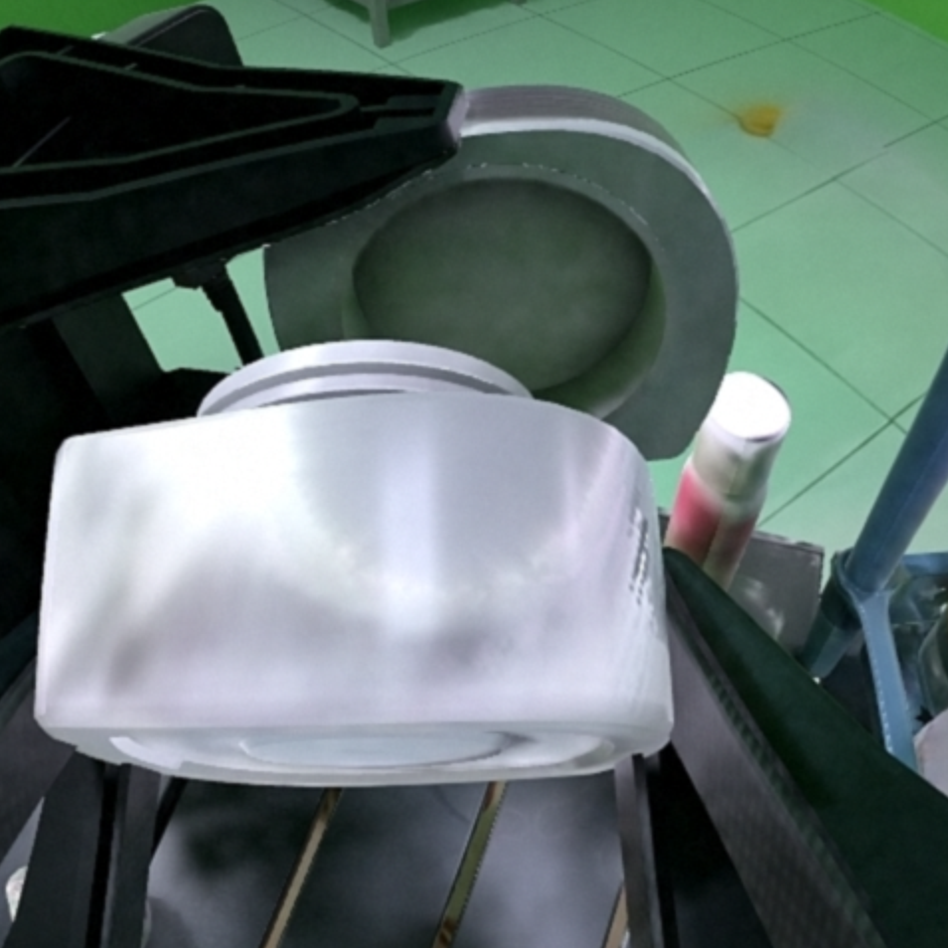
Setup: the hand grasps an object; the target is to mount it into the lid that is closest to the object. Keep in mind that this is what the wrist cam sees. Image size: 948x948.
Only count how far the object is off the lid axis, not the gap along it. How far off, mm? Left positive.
14 mm

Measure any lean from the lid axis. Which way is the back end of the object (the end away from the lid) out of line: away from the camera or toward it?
Away from the camera

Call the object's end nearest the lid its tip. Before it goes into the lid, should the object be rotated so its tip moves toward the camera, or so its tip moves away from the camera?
It should be rotated so its tip moves away from the camera.

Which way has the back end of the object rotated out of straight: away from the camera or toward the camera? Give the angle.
Away from the camera, 19.5°

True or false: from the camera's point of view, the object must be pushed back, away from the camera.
False

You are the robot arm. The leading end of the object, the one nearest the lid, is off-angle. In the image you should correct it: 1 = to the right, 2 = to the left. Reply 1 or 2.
1

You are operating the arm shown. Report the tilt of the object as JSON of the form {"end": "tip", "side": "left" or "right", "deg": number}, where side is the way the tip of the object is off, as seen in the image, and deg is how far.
{"end": "tip", "side": "left", "deg": 5.2}

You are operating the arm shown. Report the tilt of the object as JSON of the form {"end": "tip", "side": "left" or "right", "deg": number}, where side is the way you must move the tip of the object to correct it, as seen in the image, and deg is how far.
{"end": "tip", "side": "right", "deg": 5.2}
